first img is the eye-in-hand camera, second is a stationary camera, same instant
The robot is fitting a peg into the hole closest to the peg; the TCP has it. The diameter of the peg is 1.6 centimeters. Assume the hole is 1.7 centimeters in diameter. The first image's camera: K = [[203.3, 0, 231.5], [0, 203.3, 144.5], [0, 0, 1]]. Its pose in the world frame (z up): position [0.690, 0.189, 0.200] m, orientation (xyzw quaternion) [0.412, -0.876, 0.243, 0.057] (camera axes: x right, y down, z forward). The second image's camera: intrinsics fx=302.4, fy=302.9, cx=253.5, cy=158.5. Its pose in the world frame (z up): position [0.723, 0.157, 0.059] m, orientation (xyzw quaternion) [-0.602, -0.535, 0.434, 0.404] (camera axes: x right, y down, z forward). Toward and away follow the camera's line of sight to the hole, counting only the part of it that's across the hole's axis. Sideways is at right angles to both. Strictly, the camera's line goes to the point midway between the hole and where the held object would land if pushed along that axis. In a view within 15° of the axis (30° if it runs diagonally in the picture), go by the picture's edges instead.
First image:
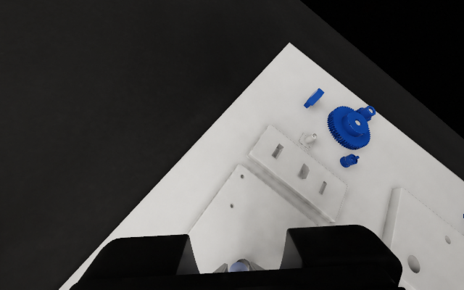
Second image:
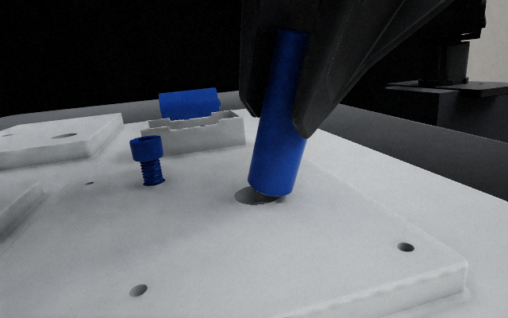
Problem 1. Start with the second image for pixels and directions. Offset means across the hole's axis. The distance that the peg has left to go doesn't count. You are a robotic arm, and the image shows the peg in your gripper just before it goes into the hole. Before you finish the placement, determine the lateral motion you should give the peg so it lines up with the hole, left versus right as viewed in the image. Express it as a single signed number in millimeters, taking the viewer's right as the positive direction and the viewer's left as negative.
-4.5 mm
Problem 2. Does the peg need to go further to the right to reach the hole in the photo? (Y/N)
N
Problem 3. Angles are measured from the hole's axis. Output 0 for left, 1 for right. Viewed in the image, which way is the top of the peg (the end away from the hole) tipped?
1
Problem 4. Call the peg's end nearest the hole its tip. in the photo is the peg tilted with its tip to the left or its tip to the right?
left
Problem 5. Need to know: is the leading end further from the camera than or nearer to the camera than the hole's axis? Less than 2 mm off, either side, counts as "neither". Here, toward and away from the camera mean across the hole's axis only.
nearer
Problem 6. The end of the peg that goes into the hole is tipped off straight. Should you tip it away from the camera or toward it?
toward
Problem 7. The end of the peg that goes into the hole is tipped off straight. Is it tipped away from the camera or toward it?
away
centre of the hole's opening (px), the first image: [242, 270]
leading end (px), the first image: [238, 273]
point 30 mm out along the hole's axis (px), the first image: [257, 277]
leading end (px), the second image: [270, 183]
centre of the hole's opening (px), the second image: [258, 193]
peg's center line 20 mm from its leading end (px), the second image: [283, 130]
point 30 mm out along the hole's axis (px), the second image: [250, 109]
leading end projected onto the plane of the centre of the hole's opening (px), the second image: [271, 195]
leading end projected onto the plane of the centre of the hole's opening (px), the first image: [236, 272]
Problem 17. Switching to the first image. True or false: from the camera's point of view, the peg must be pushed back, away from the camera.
True
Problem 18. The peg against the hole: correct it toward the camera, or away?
away
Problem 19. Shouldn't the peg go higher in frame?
Yes
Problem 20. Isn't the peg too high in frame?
No
